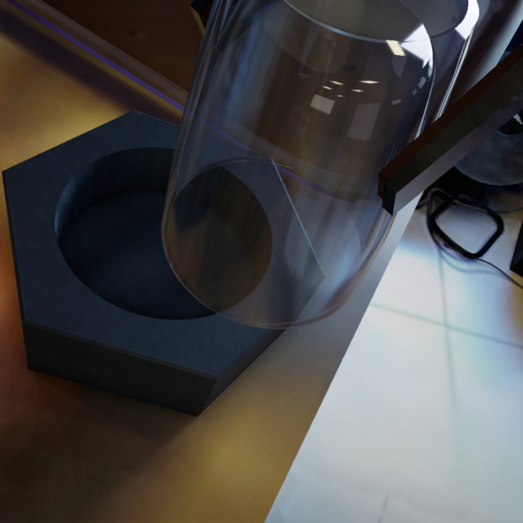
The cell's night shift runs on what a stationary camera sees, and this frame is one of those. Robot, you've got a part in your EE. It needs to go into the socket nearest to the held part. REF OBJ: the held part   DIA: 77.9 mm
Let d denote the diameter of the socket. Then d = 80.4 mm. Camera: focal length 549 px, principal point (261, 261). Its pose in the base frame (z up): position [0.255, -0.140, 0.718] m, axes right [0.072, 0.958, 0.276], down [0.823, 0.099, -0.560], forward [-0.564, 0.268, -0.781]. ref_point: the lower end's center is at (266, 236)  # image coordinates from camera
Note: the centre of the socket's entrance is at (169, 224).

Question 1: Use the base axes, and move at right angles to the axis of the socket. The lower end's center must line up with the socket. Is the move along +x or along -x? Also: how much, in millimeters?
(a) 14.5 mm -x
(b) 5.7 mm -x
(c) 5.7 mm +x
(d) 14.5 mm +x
b
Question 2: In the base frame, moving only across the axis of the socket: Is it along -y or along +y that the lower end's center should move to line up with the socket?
-y
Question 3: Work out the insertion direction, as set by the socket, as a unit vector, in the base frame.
[0.00, 0.00, -1.00]
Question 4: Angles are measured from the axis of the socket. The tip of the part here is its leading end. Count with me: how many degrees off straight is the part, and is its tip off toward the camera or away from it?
3.6 degrees, away from the camera.
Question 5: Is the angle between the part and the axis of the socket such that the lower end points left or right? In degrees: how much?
right, 4.0°
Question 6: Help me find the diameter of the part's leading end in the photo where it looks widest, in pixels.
206 px
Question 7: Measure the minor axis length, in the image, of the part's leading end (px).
165 px
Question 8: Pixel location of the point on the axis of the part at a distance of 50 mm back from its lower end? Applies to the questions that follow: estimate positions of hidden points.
(299, 142)
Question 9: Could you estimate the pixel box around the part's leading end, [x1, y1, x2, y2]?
[162, 160, 363, 330]
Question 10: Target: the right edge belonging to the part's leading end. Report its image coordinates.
(363, 267)
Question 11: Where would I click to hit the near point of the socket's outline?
(131, 312)
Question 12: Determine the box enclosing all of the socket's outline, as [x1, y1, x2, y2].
[55, 147, 271, 319]
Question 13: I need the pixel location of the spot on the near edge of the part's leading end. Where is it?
(241, 325)
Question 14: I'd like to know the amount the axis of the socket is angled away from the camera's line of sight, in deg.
39.0°
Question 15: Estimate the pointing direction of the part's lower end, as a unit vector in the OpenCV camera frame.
[-0.20, 0.53, 0.82]
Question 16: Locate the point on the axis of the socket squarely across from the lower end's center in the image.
(172, 213)
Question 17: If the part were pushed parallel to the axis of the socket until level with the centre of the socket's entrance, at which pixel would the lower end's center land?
(261, 247)
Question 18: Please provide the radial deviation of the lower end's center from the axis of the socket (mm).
35.8 mm
